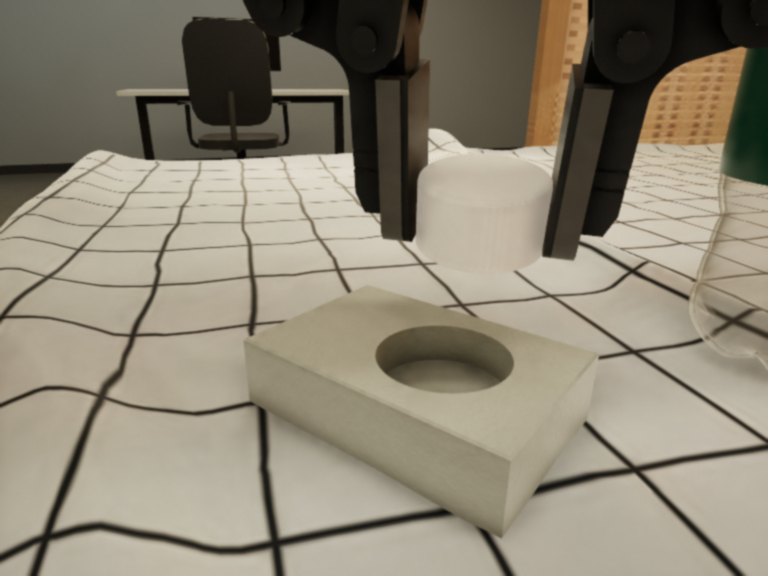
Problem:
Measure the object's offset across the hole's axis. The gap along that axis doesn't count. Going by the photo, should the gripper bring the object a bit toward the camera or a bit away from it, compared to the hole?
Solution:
A bit toward the camera, 17 mm.

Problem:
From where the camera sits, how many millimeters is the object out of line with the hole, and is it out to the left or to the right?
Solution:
7 mm, to the right

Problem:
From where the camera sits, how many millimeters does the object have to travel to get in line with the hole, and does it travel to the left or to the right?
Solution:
7 mm, to the left

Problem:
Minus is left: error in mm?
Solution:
7 mm

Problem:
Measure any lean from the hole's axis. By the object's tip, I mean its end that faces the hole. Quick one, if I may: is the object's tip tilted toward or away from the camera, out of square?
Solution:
Away

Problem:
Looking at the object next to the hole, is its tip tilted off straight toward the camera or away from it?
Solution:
Its tip is tilted off away from the camera.
